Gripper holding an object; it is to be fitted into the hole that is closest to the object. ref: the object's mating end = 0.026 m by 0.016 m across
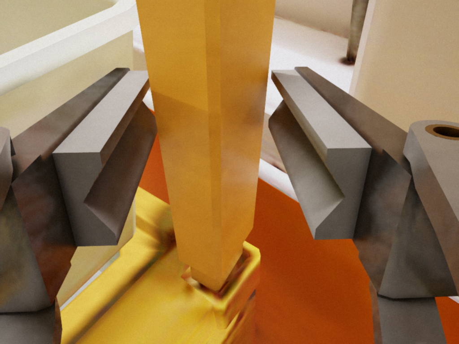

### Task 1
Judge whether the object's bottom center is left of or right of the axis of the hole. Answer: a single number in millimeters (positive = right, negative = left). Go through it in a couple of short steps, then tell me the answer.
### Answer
Bottom at (217, 263), hole at (221, 264)
Gap along the axis ≈ 1.0 mm
Pushed straight in, it lands at (217, 264)
Its miss has a component of 3.4 px left
Scale that way ≈ 2.04 px/mm
Offset = 3.4 / 2.04 = 1.7 mm
Answer: -1.7
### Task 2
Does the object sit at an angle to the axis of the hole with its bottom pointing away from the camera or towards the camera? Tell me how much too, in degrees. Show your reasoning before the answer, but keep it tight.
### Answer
If it were straight, the object would be seen about 31° from end-on
It's seen about 31° from end-on
Its top leans 31 - 31 = 0°
Answer: 0°
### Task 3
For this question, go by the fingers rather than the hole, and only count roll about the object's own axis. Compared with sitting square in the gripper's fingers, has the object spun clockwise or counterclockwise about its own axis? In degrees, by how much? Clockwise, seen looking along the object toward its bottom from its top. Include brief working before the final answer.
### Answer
Across its bottom, its midline runs from (203, 256) to (231, 270)
Square in the fingers, that would run from (201, 263) to (233, 262)
So it's rolled about 32° clockwise
Answer: Clockwise, 32°
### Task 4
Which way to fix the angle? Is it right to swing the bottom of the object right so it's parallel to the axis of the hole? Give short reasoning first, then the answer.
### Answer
Bottom at (217, 263)
50 mm back along its center line: (215, 195)
If it were straight, that would be at (208, 195)
The difference has a component of 7.2 px right
At about 2.57 px/mm, that's 7.2 / 2.57 = 2.8 mm
Its top leans asin(2.8 / 50) = 3° that way, so its bottom points left
Answer: Yes
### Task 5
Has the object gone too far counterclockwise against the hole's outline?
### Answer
Yes
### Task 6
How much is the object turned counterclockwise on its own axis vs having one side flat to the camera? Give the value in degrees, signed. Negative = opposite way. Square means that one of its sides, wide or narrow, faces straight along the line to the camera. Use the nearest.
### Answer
-32
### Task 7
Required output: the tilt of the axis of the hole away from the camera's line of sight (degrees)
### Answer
31°
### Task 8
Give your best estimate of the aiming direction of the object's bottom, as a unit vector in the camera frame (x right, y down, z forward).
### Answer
[-0.01, 0.71, 0.71]
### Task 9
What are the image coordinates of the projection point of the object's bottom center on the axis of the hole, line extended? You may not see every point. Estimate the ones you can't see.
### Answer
(220, 263)
